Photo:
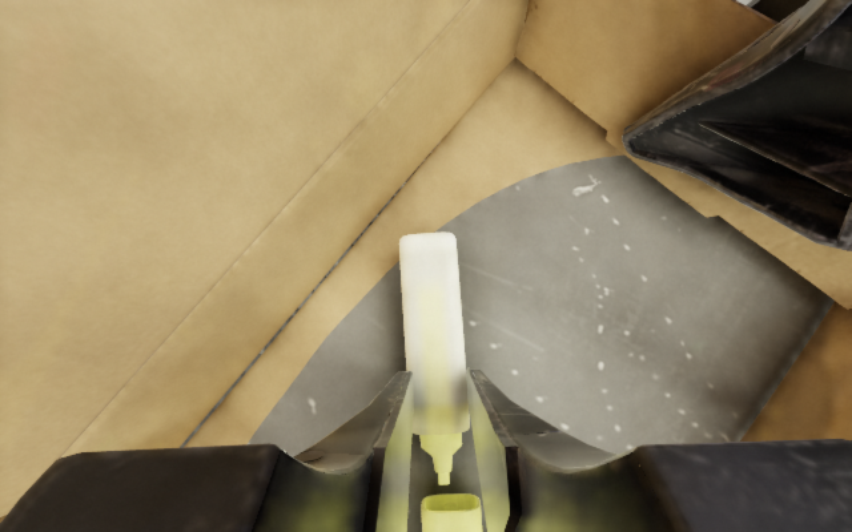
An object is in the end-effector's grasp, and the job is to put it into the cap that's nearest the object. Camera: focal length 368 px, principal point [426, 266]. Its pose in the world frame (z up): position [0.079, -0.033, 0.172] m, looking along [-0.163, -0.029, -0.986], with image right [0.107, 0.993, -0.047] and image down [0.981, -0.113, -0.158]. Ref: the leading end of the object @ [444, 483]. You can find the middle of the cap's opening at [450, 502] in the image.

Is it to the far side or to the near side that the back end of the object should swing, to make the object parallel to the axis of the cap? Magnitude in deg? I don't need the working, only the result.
9° to the far side
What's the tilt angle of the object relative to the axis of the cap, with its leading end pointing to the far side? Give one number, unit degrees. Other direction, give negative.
9
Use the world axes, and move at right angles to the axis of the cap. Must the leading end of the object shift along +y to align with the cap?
Yes
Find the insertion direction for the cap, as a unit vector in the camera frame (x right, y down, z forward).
[0.06, 0.99, -0.16]
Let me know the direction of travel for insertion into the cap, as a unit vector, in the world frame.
[1.00, -0.05, 0.00]
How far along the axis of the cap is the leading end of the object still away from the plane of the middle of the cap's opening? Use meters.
0.0079 m
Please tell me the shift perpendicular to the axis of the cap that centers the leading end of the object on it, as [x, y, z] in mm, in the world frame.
[0.1, 2.0, -2.2]
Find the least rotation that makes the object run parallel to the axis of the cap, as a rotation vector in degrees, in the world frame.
[0, -9, 0]
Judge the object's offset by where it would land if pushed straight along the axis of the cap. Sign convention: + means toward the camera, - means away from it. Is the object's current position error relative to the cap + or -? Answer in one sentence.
The error is +.
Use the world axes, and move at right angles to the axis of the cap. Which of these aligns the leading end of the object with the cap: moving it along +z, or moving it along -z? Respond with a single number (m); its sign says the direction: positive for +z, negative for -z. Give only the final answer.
-0.0022
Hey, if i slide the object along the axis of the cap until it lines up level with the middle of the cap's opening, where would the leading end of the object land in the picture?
[445, 505]
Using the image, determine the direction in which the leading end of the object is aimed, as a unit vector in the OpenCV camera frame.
[0.07, 1.00, -0.01]
